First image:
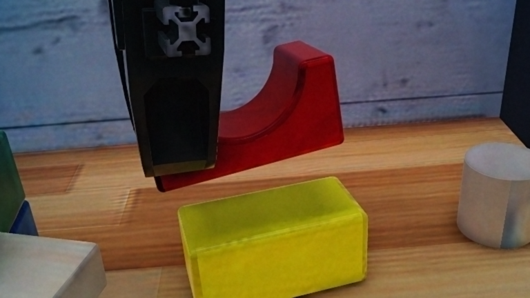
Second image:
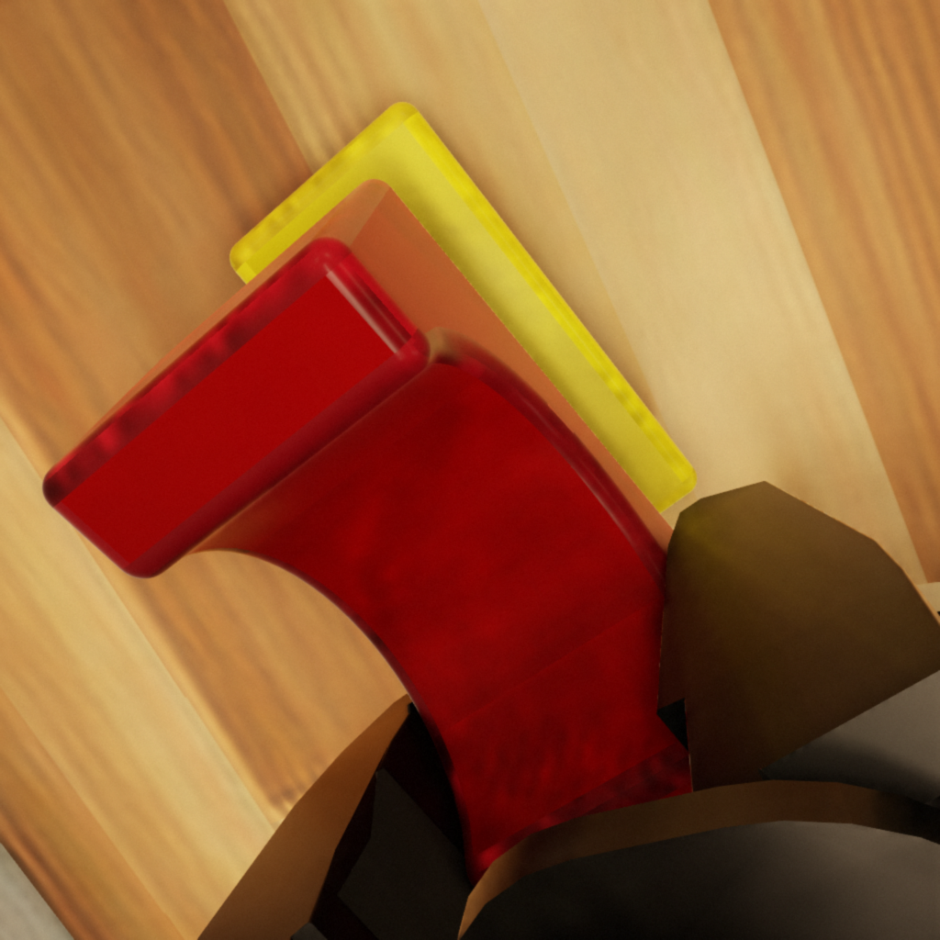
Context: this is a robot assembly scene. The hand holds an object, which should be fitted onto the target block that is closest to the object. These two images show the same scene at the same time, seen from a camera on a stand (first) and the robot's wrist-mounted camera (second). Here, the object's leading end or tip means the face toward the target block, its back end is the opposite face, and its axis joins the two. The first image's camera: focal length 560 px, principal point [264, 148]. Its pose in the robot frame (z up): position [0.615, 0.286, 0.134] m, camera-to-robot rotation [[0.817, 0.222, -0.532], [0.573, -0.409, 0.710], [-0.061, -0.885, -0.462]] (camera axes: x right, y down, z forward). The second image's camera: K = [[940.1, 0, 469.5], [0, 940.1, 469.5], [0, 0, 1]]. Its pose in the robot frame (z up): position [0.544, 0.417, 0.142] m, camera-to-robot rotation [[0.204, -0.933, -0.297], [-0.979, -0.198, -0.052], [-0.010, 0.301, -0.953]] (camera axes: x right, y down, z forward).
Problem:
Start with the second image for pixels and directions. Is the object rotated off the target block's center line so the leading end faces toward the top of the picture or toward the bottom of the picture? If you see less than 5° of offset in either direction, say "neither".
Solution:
Up

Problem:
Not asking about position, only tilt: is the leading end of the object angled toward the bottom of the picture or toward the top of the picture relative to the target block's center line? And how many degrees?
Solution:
Up, 8°

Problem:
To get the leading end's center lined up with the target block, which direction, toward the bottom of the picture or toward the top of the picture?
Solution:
Up

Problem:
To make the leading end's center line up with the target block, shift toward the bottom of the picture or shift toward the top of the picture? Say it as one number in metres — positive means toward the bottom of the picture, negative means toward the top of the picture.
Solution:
-0.0080

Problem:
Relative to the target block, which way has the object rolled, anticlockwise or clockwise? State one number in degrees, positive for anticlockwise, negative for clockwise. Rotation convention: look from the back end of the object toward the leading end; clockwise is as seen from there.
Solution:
0

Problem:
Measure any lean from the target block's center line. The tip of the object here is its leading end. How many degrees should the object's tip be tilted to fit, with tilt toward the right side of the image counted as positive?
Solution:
-2°

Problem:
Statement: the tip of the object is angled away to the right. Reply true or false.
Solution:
true

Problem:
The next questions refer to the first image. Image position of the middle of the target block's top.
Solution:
[269, 209]

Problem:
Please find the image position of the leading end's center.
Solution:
[244, 152]

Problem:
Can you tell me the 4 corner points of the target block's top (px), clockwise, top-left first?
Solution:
[176, 205], [336, 173], [369, 214], [188, 253]

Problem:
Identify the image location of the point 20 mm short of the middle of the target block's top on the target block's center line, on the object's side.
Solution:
[266, 157]

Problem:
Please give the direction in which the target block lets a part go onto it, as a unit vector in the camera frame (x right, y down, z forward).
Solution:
[0.06, 0.89, 0.46]

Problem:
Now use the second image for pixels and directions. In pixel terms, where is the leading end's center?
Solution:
[462, 490]

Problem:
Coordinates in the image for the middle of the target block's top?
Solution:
[470, 375]

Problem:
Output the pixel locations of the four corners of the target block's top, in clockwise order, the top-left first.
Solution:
[219, 256], [402, 95], [704, 486], [528, 613]

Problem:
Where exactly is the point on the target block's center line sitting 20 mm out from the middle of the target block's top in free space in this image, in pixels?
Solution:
[468, 416]

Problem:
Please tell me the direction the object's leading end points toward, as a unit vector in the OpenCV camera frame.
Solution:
[0.04, -0.42, 0.90]

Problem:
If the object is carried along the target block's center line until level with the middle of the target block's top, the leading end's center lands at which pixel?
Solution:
[465, 438]

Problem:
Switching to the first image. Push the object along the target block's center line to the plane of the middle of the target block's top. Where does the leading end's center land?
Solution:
[249, 204]

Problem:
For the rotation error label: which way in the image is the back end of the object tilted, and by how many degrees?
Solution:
Left, 6°

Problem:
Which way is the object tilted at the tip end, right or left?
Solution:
Right
